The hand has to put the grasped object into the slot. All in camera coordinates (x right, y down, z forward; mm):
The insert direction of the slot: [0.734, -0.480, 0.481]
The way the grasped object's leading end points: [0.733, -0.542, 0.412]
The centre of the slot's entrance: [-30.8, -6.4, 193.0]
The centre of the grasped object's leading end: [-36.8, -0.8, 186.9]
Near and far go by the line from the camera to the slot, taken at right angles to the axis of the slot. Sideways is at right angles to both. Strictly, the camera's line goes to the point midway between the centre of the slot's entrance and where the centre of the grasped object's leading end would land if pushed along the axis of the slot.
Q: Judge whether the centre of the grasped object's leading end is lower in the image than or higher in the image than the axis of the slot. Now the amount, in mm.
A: lower, 1.2 mm

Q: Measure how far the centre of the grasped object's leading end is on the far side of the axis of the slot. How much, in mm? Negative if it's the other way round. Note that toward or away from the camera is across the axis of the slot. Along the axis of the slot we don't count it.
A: -1.6

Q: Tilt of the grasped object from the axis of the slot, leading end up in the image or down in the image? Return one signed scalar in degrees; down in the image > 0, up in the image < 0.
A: -3.5

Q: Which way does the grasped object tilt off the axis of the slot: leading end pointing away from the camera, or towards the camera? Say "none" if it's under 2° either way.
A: towards
